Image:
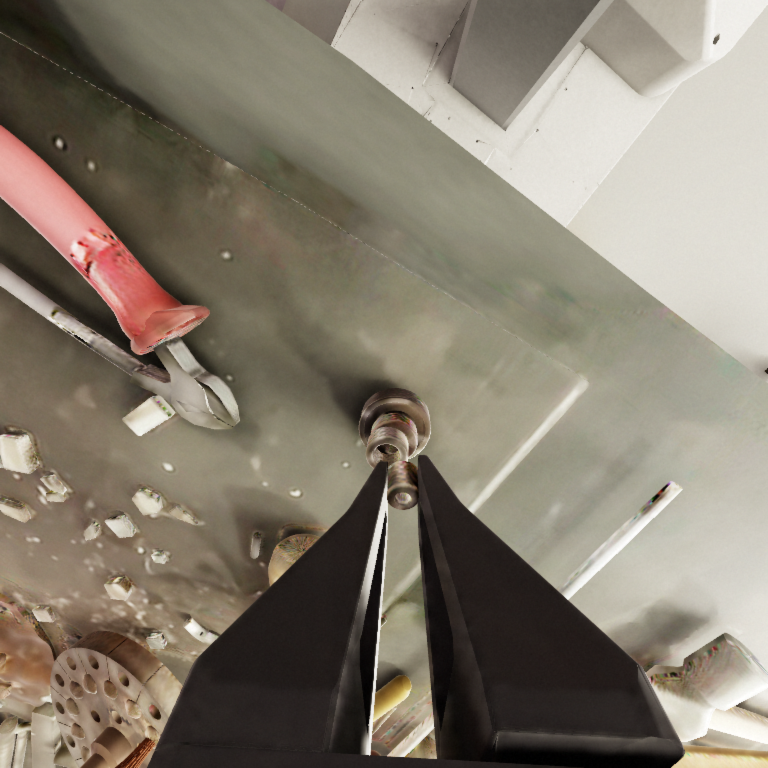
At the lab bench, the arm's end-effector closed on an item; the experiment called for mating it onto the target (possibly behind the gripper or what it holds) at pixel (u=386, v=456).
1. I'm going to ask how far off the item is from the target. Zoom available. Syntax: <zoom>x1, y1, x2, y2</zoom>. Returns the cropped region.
<zoom>340, 400, 480, 540</zoom>
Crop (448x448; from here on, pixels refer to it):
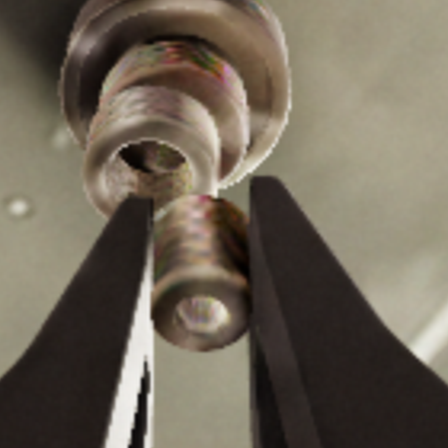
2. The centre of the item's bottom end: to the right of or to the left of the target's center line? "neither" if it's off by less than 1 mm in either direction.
right
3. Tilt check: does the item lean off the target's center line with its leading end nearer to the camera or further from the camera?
nearer
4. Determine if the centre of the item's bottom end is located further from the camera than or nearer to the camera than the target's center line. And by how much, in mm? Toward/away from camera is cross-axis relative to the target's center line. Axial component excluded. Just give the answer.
further, 1.7 mm
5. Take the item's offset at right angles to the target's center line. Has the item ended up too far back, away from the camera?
Yes
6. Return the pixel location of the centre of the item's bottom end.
x=200, y=229
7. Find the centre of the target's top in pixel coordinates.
x=149, y=181
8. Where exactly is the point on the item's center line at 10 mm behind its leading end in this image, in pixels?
x=201, y=299
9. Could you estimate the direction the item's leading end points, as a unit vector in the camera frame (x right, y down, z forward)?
[0.04, -0.48, 0.88]
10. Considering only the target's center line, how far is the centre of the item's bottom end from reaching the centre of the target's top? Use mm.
6.2 mm
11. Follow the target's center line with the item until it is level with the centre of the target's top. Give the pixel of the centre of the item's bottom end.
x=201, y=196
